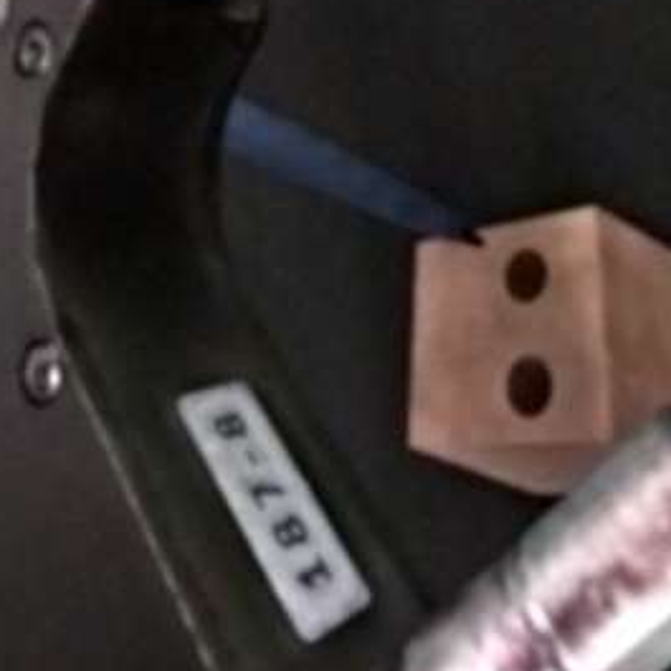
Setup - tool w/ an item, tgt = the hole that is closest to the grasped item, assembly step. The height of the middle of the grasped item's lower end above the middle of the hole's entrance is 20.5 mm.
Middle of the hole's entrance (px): x=525, y=275
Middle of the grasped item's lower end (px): x=480, y=242
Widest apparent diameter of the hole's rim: 56 px
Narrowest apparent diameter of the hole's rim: 44 px
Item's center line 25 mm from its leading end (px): x=399, y=203
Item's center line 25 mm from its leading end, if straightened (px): x=399, y=200
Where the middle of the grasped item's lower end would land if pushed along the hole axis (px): x=541, y=274
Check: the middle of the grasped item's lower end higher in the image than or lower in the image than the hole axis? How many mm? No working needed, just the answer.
Higher, 2 mm
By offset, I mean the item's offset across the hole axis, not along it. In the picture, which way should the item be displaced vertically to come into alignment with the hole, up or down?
Down
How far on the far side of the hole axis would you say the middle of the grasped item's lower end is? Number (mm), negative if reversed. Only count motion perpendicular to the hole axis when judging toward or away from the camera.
-4
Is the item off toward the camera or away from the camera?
toward the camera
